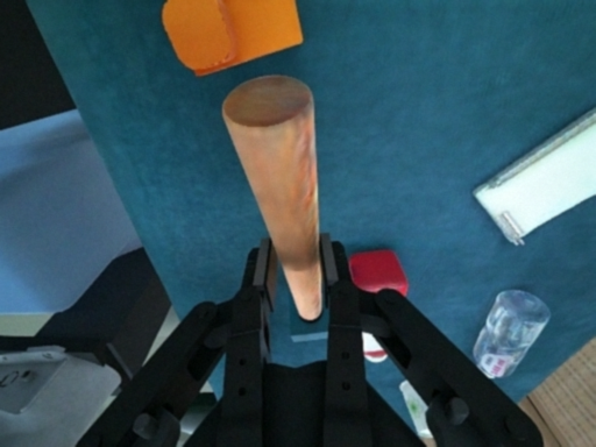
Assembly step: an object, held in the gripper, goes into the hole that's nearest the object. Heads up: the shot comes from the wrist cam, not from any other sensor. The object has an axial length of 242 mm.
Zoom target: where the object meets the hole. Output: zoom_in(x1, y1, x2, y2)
zoom_in(250, 250, 370, 370)
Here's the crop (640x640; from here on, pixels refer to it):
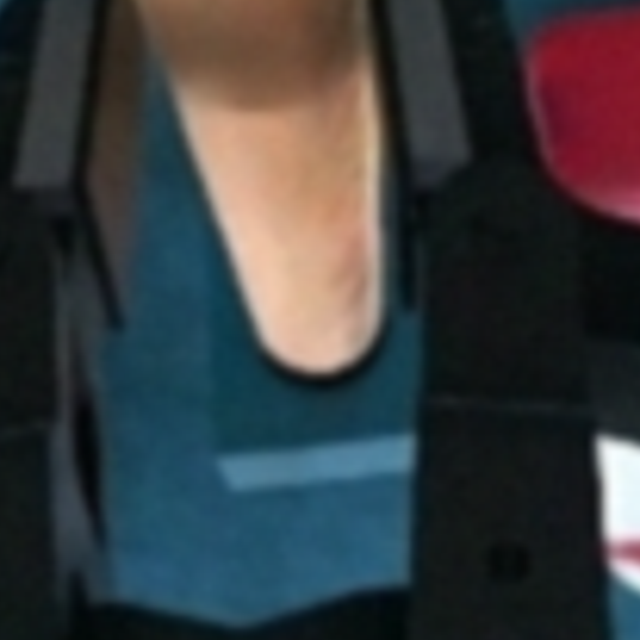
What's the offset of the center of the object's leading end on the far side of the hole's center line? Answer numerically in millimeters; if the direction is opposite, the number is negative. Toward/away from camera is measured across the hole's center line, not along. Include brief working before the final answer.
Leading end at (317, 306), hole at (319, 319)
Gap along the axis ≈ 15.7 mm
Pushed straight in, it lands at (323, 333)
Its miss has a component of 14.6 px nearer to the camera
Scale that way ≈ 4.64 px/mm
Offset = 14.6 / 4.64 = 3.1 mm
So: -3.1
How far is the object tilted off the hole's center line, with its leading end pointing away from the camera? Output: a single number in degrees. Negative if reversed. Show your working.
If it were straight, the object would be seen about 21° from end-on
It's seen about 14° from end-on
Its tail end leans 21 - 14 = 7° nearer to the camera, so its leading end points further from the camera
So: +7
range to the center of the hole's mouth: 30.6 cm
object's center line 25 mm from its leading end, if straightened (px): (306, 256)
